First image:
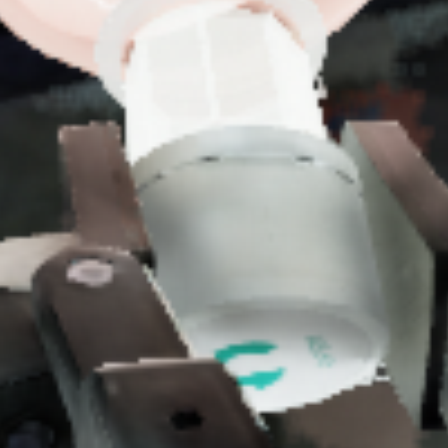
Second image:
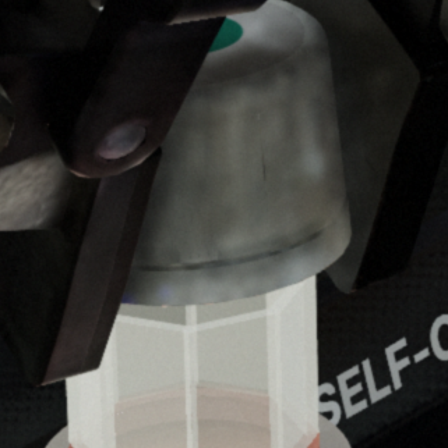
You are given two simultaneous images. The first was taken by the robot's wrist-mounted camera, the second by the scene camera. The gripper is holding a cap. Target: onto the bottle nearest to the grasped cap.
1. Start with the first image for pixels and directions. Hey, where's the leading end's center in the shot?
(234, 192)

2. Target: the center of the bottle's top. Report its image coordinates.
(229, 179)

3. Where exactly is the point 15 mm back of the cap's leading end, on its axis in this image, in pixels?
(252, 298)

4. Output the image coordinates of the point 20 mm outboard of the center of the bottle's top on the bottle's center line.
(251, 313)

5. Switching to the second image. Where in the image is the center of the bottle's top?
(189, 272)

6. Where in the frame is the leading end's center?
(198, 248)

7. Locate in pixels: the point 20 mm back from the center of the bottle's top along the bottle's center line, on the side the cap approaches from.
(181, 98)

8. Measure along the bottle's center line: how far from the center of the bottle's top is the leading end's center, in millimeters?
3.6 mm

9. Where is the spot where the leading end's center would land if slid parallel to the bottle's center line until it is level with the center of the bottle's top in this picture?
(200, 279)

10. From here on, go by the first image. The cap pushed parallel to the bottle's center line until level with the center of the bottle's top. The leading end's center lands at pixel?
(230, 169)

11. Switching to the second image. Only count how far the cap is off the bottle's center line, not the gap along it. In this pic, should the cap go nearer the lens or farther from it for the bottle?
Farther

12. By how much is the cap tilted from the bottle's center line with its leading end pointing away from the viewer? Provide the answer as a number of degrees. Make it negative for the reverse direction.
-3

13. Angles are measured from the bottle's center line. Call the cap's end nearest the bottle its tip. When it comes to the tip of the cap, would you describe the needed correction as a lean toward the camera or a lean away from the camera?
Away

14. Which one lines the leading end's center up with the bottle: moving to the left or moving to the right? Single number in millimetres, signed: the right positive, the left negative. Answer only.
-1.1
